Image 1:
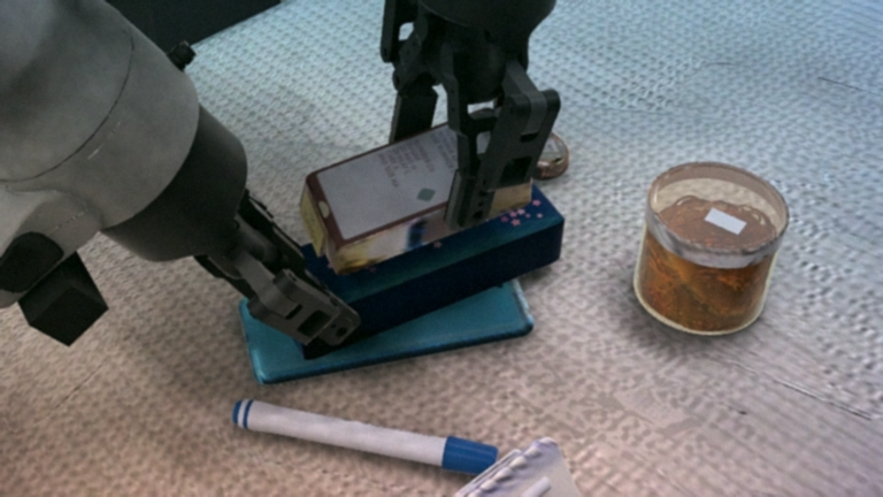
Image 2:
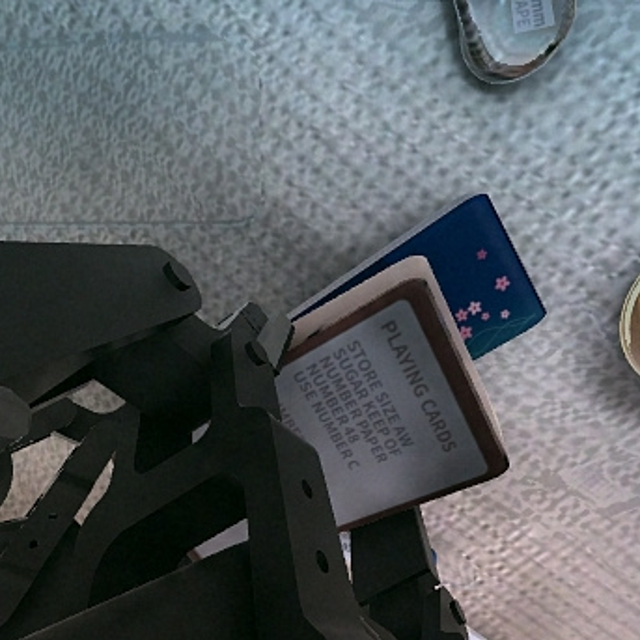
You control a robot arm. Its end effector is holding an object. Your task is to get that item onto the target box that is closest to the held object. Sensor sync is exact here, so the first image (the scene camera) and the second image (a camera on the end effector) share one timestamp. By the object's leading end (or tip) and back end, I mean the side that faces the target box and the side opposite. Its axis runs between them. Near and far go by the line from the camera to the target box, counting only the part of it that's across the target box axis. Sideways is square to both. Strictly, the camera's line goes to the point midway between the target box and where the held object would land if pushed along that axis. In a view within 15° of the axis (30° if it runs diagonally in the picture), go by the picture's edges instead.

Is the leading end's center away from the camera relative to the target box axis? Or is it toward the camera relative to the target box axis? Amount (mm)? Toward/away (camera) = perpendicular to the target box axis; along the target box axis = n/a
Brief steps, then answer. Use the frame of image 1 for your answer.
Image 1: leading end at (418, 203), target box at (419, 237)
Image 2: leading end at (307, 415), target box at (324, 376)
Let g be the gap along the axis, d the offset away from image 1's camera, and s the offset to the right in image 1
s ≈ -1.2 mm
In image 1 it looks 18.9 mm out along the axis: 0.75 g + 0.67 d = 18.9
In image 2 it looks 14.4 mm out along the axis: 0.45 g - 0.78 d - 0.43 s = 14.4
Solving: g = 27.1 mm, d = -2.2 mm
Final answer: toward, 2.2 mm
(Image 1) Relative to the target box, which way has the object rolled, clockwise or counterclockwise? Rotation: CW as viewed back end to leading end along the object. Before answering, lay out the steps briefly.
Across its leading end, its midline runs from (317, 240) to (514, 168)
Matched to the target box, that would run from (319, 244) to (511, 164)
So it's rolled about 3° clockwise
Final answer: clockwise
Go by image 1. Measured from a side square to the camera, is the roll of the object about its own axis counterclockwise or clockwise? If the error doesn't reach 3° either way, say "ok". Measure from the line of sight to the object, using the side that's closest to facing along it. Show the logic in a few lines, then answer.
Across its leading end, its midline runs from (317, 240) to (514, 168)
Square to the camera, that would run from (308, 208) to (527, 197)
So it's rolled about 24° counterclockwise
Final answer: counterclockwise
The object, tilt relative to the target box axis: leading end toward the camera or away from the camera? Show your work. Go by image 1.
If it were straight, the object would be seen about 50° from end-on
It's seen about 45° from end-on
Its back end leans 50 - 45 = 5° toward the camera, so its leading end points away from the camera
Final answer: away
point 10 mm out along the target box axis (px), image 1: (419, 224)
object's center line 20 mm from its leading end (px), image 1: (416, 177)
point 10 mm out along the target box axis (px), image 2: (319, 387)
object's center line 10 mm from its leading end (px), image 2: (299, 433)
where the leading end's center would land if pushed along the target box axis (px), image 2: (322, 381)
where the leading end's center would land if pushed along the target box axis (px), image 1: (417, 240)
